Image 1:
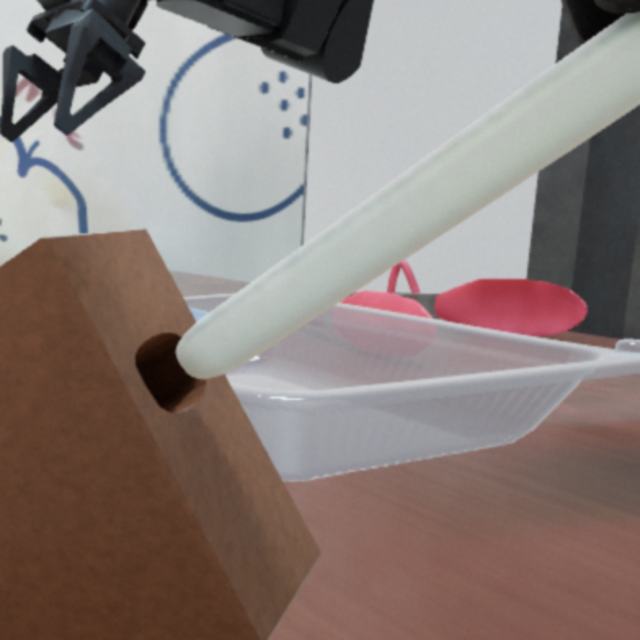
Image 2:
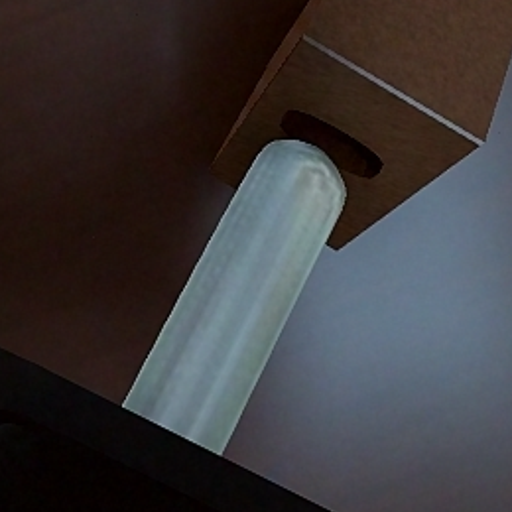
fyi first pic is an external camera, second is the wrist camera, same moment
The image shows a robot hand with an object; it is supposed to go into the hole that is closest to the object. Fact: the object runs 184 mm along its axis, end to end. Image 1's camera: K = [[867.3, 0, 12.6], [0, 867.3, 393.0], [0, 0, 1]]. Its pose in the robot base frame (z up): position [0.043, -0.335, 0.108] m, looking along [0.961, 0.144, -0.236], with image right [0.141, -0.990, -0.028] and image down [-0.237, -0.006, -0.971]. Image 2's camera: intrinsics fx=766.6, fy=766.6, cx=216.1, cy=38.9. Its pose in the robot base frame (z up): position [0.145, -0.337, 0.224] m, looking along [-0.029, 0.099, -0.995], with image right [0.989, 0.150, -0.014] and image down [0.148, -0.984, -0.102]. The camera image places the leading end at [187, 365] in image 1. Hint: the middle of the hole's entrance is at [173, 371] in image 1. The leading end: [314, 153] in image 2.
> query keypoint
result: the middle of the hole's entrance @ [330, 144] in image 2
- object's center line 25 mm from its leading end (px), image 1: [344, 255]

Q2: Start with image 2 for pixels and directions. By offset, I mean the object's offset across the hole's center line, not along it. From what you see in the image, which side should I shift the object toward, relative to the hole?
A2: The right
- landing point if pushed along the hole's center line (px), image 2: [321, 139]
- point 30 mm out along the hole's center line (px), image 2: [264, 285]
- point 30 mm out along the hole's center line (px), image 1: [375, 264]
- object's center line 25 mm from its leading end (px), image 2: [258, 260]

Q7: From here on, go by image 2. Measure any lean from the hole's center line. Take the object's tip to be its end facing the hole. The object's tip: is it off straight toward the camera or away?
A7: Away, by 7°.

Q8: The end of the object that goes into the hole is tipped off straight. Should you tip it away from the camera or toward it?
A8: toward
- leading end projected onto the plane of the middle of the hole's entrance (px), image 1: [169, 375]
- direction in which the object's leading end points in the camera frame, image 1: [-0.64, 0.51, 0.57]
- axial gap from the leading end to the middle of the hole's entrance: 3.1 mm

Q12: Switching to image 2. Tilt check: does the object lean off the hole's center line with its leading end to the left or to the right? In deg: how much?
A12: 2 degrees right
